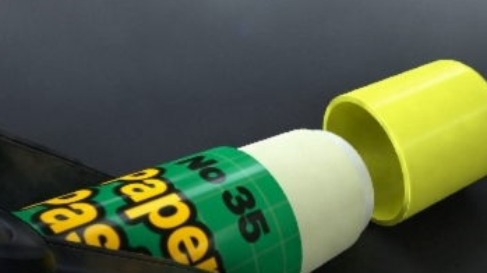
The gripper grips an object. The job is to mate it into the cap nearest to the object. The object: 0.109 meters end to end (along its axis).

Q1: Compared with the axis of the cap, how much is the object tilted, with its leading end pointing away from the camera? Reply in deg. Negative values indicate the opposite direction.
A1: 20
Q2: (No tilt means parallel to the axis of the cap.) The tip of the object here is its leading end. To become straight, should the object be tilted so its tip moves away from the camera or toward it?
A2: It should be tilted so its tip moves toward the camera.
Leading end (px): (327, 185)
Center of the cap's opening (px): (361, 162)
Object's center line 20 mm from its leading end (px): (259, 217)
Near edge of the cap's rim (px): (394, 147)
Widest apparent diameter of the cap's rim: 126 px
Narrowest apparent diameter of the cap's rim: 63 px
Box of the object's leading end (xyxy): [286, 129, 375, 239]
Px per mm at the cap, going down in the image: 4.6
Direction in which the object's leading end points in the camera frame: [0.64, -0.27, 0.72]
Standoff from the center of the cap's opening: 8.6 mm
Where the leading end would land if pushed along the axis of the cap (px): (360, 170)
